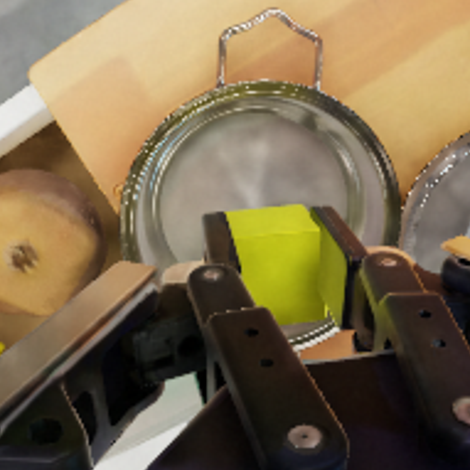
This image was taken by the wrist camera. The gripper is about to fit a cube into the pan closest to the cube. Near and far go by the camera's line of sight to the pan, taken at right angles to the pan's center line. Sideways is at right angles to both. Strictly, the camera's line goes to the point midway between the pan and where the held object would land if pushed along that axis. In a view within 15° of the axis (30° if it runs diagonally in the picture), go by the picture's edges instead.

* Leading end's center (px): (261, 249)
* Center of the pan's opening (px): (264, 227)
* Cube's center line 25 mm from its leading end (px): (276, 279)
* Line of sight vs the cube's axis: 23 degrees
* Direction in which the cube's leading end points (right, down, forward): [-0.03, -0.25, 0.97]
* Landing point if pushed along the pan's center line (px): (258, 241)
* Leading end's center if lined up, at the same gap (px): (268, 234)

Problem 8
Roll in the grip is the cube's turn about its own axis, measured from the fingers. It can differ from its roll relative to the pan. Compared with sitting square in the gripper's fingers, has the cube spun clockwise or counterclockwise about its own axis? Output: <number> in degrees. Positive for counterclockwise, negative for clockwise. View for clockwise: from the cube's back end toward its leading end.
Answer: 2

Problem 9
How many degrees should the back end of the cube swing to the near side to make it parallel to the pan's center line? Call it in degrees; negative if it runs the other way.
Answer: 4

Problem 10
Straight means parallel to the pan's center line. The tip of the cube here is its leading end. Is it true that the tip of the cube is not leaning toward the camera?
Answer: No

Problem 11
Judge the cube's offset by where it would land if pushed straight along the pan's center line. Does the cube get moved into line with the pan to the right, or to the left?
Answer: right

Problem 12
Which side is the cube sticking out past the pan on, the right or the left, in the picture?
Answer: left

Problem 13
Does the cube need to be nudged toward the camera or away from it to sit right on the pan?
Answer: Toward it

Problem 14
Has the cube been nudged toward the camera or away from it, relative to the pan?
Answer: Away from it
